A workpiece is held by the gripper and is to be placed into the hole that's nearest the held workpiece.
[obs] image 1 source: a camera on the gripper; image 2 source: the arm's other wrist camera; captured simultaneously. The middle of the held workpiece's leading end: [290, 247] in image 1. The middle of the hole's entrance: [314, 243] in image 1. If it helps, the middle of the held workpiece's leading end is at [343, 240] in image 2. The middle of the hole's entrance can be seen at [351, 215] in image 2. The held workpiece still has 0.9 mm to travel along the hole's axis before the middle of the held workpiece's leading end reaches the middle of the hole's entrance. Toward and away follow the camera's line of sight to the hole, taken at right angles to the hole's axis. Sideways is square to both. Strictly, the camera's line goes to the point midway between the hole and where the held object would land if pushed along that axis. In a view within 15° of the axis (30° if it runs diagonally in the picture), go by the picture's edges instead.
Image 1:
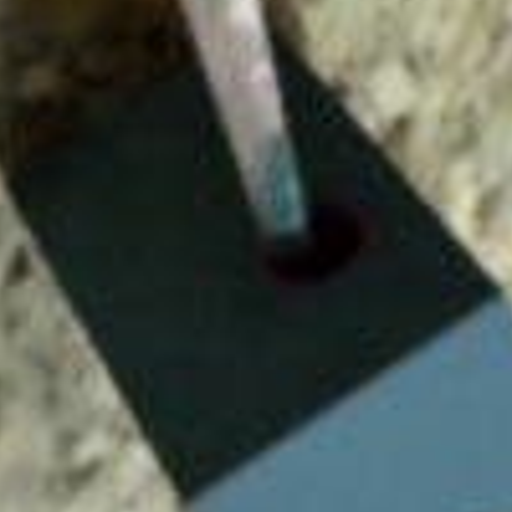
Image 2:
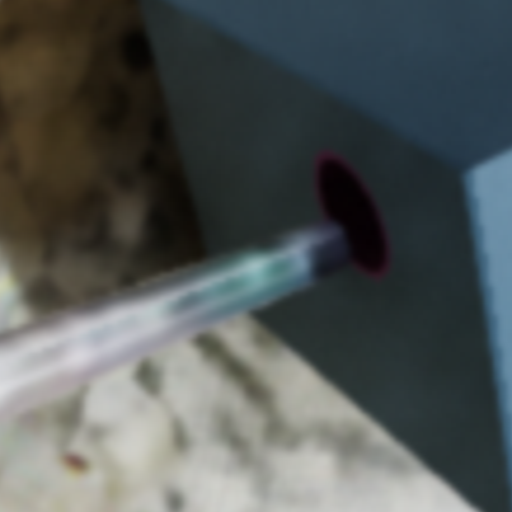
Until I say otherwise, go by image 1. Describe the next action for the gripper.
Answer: Swing the workpiece's back end 9° left and 5° farther from the camera, pivoting on its leading end. Move the workpiece 2.4 mm right. Then slide it straight in.
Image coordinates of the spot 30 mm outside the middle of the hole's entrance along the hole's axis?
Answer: [203, 44]
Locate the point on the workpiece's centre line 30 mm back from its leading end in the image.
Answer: [228, 44]
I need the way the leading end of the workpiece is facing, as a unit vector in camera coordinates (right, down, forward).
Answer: [0.12, 0.64, 0.75]
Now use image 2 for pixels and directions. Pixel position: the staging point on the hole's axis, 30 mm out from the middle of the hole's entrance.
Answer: [39, 364]
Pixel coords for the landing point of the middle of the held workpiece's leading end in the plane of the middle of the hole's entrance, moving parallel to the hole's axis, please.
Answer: [352, 236]
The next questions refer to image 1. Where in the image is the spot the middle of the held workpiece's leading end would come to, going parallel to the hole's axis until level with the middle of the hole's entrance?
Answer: [293, 252]
